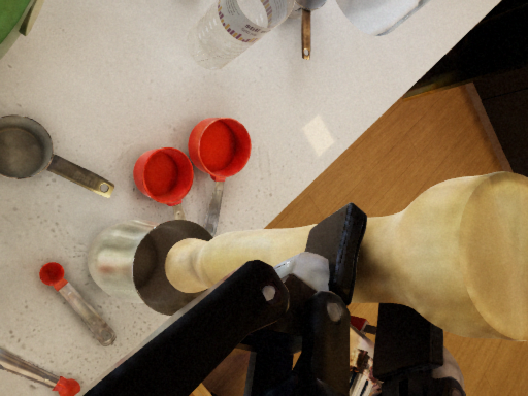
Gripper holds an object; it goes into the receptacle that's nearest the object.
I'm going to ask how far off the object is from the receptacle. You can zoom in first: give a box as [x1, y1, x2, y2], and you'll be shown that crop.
[90, 146, 340, 396]
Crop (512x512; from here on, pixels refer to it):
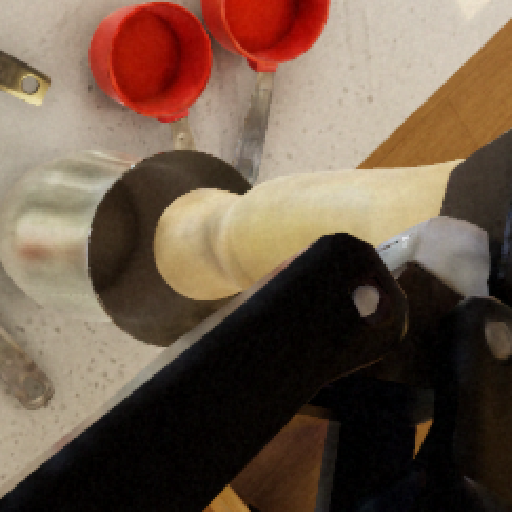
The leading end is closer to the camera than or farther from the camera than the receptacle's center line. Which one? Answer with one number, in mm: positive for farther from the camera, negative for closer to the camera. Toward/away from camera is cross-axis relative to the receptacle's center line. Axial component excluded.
-2
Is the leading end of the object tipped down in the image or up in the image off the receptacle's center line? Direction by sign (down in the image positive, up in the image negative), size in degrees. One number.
3
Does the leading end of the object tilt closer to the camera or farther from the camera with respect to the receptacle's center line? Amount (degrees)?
farther, 10°
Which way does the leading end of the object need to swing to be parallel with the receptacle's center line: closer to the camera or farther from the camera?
closer
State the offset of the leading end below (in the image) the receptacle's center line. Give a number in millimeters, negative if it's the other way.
-3
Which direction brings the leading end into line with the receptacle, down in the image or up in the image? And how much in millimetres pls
down, 3 mm
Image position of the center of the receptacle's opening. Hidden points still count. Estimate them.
[182, 247]
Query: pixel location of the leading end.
[207, 244]
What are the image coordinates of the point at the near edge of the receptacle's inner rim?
[89, 234]
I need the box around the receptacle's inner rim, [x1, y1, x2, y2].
[89, 152, 266, 345]
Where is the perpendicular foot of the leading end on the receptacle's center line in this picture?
[209, 252]
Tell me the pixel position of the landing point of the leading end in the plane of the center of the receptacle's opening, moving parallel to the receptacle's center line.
[180, 240]
